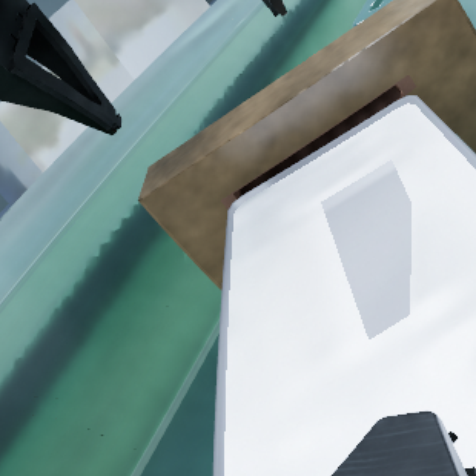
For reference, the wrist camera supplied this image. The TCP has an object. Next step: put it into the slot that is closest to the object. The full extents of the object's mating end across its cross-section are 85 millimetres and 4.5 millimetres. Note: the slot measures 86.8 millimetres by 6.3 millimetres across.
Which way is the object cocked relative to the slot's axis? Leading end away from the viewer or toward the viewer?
away
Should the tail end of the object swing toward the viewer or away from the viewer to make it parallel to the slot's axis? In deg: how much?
3 deg away
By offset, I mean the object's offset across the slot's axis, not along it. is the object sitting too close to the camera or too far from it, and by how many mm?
too close to the camera, 8.3 mm
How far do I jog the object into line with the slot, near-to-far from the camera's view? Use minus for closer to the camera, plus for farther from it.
+8.3 mm
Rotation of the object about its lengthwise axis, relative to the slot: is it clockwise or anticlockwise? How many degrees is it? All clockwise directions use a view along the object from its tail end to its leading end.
2 deg clockwise
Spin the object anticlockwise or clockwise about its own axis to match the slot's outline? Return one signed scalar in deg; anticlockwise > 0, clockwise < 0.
2
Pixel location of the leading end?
[322, 152]
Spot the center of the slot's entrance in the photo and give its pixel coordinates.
[317, 145]
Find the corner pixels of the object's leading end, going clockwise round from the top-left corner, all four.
[237, 197], [403, 96], [409, 105], [243, 206]
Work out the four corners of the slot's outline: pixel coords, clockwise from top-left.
[232, 193], [396, 83], [404, 95], [241, 203]
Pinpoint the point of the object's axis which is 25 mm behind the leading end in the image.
[330, 177]
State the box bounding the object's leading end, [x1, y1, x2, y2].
[237, 96, 409, 206]
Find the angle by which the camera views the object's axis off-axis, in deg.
21
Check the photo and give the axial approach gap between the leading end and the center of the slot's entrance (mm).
26.8
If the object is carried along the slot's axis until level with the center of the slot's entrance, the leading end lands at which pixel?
[314, 128]
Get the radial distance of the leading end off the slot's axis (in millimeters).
8.4
